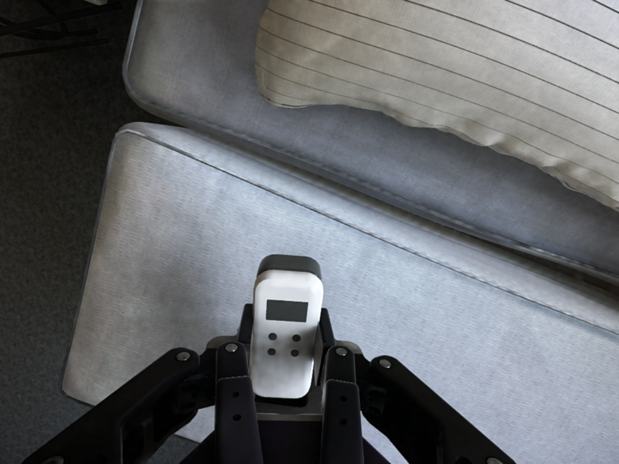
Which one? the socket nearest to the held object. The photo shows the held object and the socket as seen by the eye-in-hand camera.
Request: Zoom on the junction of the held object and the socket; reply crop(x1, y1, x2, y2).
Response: crop(170, 194, 440, 464)
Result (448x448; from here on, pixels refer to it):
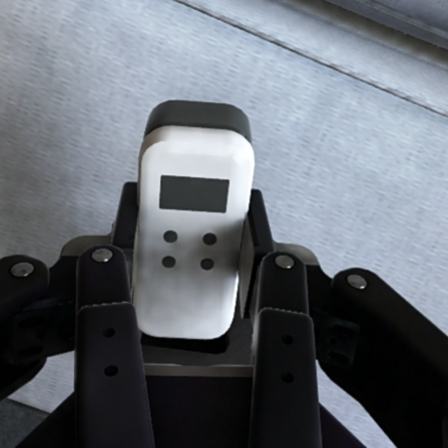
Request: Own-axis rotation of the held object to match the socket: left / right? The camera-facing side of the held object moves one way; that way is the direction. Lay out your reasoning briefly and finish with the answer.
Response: Across its leading end, its midline runs from [148, 308] to [219, 312]
Matched to the socket, that would run from [148, 306] to [218, 314]
So it's rolled about 5° right
Answer: Left
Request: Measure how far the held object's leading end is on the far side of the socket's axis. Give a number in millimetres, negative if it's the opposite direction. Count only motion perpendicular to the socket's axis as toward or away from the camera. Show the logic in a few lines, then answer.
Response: Leading end at [183, 310], socket at [184, 314]
Gap along the axis ≈ 6.3 mm
Pushed straight in, it lands at [182, 321]
Its miss has a component of 7.5 px to the near side
Scale that way ≈ 2.42 px/mm
Offset = 7.5 / 2.42 = 3.1 mm
Answer: -3.1
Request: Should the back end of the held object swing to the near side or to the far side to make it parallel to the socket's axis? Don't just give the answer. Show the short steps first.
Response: If it were straight, the held object would be seen about 37° from end-on
It's seen about 42° from end-on
Its back end leans 42 - 37 = 5° to the far side, so its leading end points to the near side
Answer: Near side
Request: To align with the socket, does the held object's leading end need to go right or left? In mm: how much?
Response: 0.5 mm right
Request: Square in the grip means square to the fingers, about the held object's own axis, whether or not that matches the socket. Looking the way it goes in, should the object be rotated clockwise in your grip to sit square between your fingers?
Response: No
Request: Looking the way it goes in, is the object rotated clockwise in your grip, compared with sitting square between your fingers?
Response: Yes
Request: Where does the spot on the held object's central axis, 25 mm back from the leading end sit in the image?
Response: [188, 257]
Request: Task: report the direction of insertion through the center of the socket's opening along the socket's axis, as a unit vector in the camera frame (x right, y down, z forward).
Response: [-0.10, 0.88, 0.46]
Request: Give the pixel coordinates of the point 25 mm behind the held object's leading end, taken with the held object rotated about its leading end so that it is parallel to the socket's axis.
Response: [188, 261]
